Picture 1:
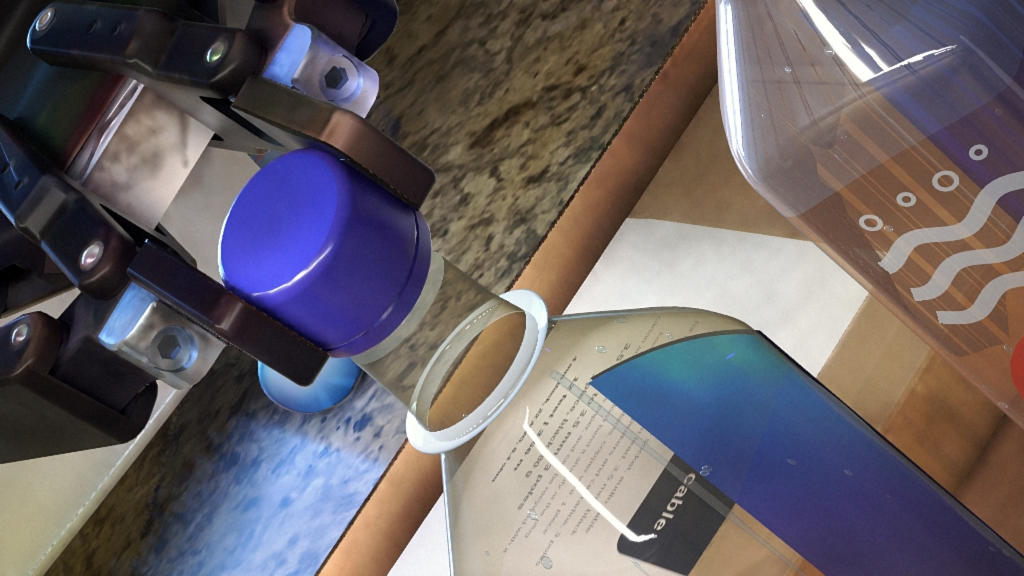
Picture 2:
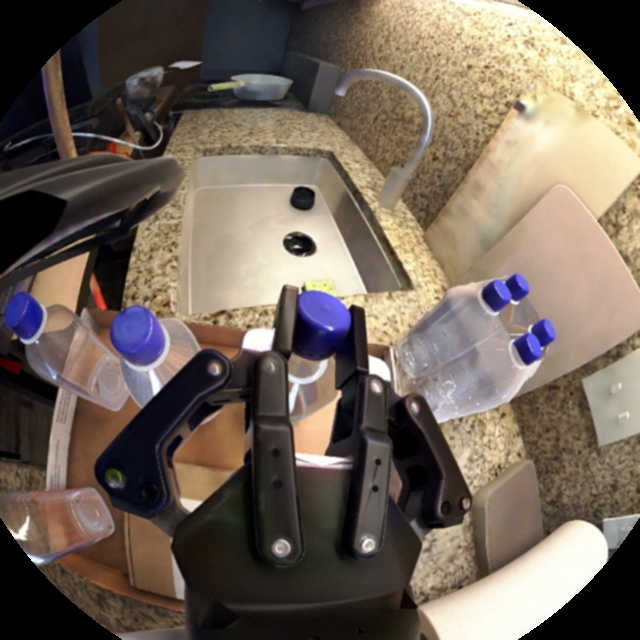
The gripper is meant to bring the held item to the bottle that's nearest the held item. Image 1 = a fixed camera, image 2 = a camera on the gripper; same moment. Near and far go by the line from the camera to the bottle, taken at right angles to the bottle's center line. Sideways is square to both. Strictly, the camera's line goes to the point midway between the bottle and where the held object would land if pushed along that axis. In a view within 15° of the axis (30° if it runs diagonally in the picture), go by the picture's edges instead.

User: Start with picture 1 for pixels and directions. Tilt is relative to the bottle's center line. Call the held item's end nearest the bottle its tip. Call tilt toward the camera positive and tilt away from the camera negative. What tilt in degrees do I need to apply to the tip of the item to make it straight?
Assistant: +19°

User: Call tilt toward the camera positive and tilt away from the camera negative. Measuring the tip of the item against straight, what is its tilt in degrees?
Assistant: -19°

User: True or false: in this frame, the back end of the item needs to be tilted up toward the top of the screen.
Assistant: True

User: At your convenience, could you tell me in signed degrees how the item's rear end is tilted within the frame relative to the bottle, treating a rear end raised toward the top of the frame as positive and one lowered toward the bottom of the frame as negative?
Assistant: -5°
